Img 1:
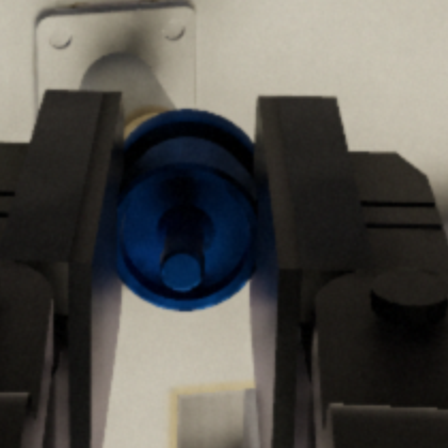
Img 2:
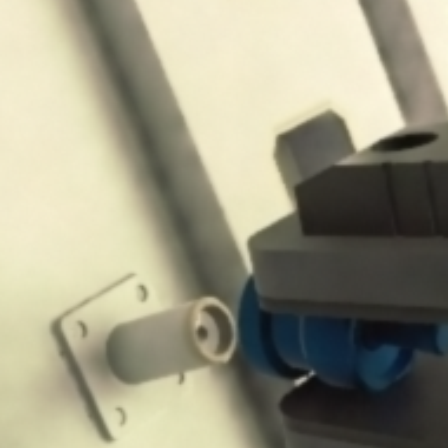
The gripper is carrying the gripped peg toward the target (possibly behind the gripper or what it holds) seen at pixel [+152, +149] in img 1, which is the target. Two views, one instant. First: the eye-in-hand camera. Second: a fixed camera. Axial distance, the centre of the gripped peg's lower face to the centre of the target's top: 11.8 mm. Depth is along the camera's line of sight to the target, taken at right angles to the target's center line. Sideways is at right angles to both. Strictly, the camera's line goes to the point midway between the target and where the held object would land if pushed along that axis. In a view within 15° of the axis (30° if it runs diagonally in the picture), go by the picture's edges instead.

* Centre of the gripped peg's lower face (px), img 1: (189, 178)
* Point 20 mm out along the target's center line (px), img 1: (203, 243)
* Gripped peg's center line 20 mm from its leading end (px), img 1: (184, 261)
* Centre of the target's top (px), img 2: (215, 330)
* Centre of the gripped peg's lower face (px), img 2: (275, 314)
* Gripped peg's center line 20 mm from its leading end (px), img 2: (428, 334)
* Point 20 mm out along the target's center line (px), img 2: (347, 297)
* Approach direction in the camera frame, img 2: [-0.69, 0.17, 0.70]
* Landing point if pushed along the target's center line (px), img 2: (201, 333)
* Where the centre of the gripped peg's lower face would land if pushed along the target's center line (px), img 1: (160, 126)
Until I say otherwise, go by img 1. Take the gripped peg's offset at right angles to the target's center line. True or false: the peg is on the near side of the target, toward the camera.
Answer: True
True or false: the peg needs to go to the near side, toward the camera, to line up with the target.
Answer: False
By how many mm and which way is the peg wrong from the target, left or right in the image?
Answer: 2 mm right
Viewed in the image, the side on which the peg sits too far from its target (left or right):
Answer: Right
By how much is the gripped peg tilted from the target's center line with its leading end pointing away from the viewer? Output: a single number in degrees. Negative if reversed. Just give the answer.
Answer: 12.5
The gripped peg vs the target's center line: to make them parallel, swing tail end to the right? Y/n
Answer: Yes
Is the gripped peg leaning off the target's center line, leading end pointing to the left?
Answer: No
